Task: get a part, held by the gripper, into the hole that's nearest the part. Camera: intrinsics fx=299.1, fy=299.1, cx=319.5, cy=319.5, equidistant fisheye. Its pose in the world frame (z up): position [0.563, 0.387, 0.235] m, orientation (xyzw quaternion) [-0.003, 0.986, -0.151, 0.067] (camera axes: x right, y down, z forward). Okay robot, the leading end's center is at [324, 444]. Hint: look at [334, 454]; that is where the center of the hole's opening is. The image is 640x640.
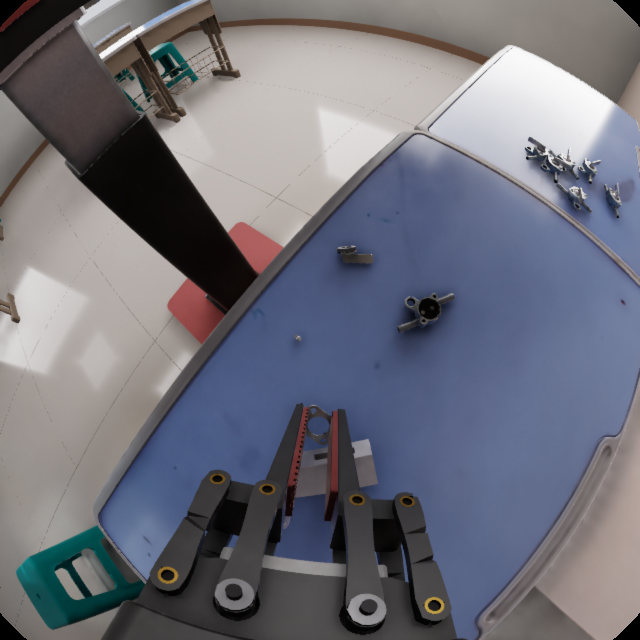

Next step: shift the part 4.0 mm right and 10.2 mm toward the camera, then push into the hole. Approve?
Yes. It's already straight, so go ahead.
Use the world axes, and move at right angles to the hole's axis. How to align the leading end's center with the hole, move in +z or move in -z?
+z
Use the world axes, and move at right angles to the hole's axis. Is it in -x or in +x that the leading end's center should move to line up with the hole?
-x
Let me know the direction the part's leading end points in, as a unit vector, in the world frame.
[-0.22, 0.85, -0.49]
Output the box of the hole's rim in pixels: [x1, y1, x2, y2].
[313, 447, 355, 460]
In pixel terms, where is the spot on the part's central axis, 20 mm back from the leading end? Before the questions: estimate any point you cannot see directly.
[316, 419]
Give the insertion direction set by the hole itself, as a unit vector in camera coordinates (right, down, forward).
[0.23, 0.95, 0.19]
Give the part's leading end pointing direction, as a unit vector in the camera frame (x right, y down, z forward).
[0.26, 0.95, 0.18]
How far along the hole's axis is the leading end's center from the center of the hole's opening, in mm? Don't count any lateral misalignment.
1.9 mm
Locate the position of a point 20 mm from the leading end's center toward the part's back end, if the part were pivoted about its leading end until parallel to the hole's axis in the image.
[317, 419]
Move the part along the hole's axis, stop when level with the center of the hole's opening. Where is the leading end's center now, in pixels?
[325, 446]
